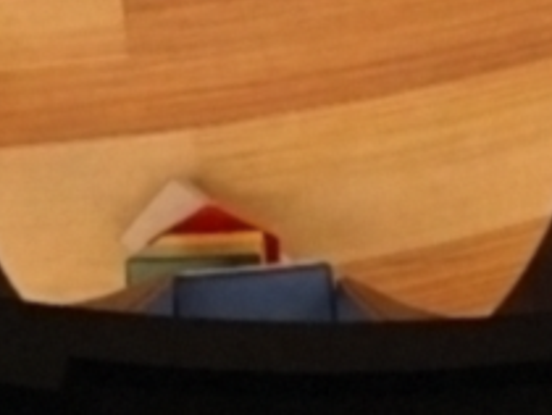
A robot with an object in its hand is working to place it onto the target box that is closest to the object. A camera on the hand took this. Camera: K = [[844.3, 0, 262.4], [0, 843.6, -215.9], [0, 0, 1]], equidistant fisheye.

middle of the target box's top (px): (195, 319)
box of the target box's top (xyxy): [124, 254, 268, 381]
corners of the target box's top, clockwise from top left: (124, 258), (260, 254), (268, 377), (132, 381)
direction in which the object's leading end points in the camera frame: [-0.01, 0.52, 0.86]
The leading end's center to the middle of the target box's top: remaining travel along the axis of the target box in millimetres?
Hard to tell when looking along the axis: probably 3 to 23 mm. A side view would help.
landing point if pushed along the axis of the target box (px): (257, 329)
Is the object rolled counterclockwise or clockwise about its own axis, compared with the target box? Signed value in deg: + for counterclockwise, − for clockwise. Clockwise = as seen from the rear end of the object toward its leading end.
2
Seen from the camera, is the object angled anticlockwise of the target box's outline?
Yes
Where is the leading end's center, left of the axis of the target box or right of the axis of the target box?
right
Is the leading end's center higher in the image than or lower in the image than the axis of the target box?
lower
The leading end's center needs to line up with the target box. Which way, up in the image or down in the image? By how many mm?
2.0 mm up
